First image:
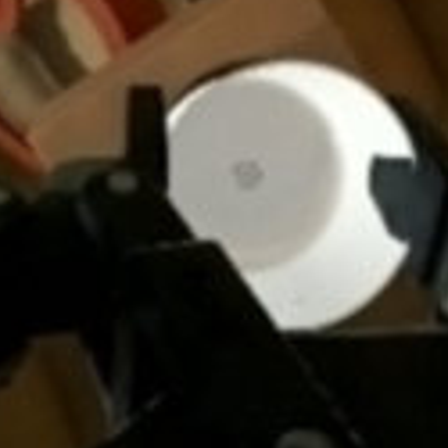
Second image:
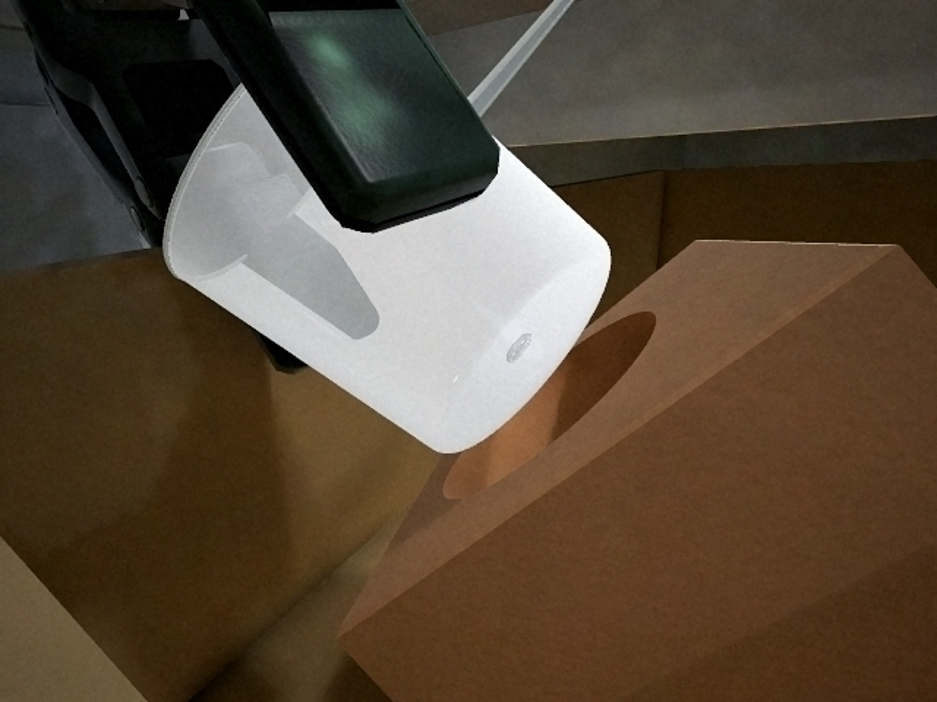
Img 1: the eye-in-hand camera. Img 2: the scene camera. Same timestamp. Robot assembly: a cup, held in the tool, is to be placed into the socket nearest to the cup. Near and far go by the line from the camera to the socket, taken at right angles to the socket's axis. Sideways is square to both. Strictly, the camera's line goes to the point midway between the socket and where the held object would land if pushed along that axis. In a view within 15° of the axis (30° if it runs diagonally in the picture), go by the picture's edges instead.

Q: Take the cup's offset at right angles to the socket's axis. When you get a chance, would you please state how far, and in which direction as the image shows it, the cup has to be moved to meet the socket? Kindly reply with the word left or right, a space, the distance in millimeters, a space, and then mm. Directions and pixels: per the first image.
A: right 3.6 mm
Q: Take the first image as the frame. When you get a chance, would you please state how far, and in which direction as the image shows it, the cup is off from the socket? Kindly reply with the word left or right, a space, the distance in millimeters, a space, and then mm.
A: left 3.6 mm
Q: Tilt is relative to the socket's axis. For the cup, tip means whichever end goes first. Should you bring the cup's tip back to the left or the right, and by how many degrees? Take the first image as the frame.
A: The right, 6°
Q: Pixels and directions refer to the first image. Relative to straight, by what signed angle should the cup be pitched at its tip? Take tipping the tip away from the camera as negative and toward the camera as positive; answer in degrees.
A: +12°
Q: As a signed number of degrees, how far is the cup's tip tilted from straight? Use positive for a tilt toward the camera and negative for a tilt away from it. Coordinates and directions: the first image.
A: -12°
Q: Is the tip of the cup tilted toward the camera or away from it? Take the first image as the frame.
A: away
